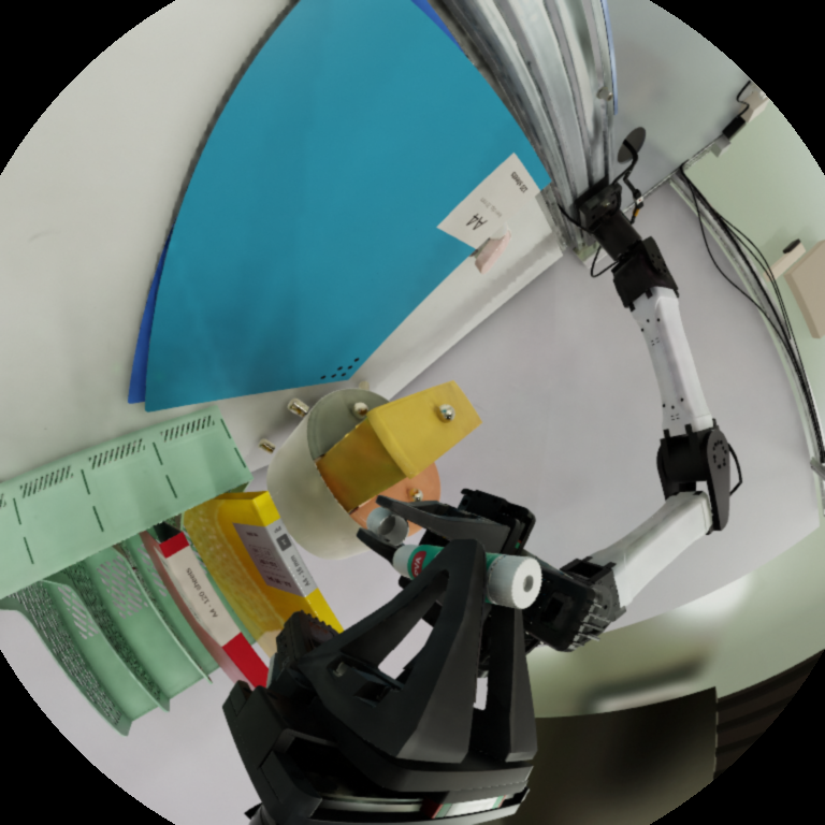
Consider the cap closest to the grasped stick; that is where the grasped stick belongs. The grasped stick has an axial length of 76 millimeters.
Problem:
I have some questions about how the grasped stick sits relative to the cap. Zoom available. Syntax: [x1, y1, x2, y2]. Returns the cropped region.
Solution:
[350, 490, 470, 610]
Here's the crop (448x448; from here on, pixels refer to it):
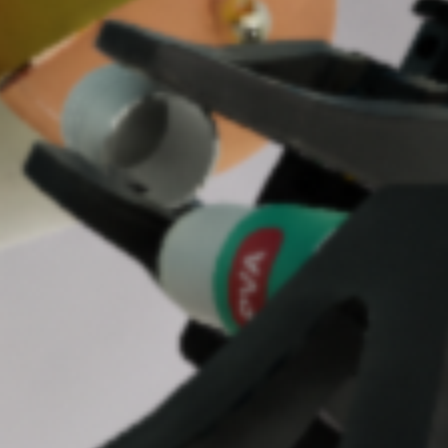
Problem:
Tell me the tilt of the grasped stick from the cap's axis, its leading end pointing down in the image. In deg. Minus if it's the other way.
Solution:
10
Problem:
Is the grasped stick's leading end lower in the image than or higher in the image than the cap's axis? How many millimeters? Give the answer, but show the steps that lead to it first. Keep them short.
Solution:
Leading end at x=203, y=259, cap at x=161, y=152
Gap along the axis ≈ 18.5 mm
Pushed straight in, it lands at x=153, y=217
Its miss has a component of 63.5 px down in the image
Scale that way ≈ 6.11 px/mm
Offset = 63.5 / 6.11 = 10.4 mm
So: Lower, 10.4 mm
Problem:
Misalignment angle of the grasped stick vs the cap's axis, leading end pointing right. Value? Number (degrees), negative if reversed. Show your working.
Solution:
Leading end at x=203, y=259
10 mm back along its center line: x=246, y=270
If it were straight, that would be at x=235, y=285
The difference has a component of 12.9 px right
At about 6.97 px/mm, that's 12.9 / 6.97 = 1.9 mm
Its tail end leans asin(1.9 / 10) = 11° that way, so its leading end points left
So: -11
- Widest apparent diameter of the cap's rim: 116 px
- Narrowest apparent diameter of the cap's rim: 103 px
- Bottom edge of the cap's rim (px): x=162, y=207
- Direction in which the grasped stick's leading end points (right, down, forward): [-0.58, 0.22, 0.78]
